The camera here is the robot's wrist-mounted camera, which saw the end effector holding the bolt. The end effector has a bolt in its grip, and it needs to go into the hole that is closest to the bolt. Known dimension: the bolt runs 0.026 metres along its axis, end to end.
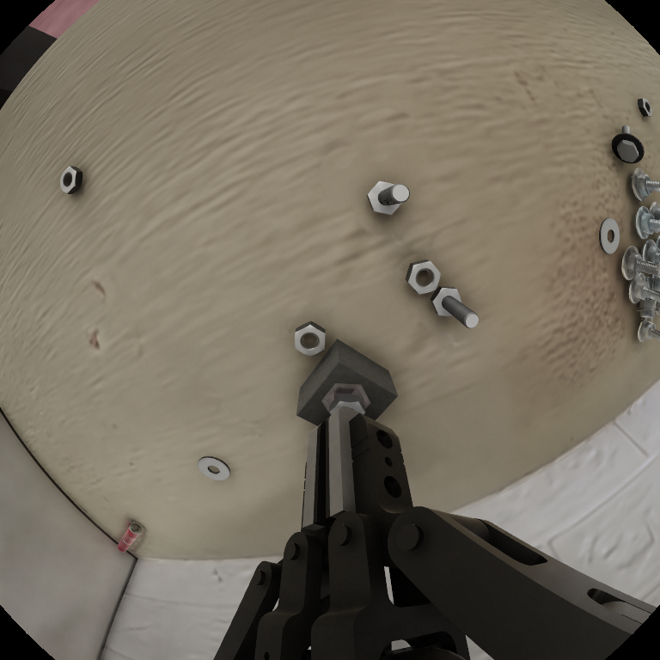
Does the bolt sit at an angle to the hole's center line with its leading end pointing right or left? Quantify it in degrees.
1° right

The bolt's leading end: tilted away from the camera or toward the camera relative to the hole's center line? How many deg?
11° toward

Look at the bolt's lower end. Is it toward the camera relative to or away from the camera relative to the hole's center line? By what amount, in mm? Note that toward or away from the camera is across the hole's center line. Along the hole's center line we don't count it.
0 mm

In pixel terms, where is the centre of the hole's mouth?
(346, 402)

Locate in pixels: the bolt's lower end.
(347, 404)

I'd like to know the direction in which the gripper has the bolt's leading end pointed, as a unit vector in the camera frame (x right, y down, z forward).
[-0.02, -0.54, 0.84]

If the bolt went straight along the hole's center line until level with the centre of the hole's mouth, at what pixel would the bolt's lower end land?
(346, 401)

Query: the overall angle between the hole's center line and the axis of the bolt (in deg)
11
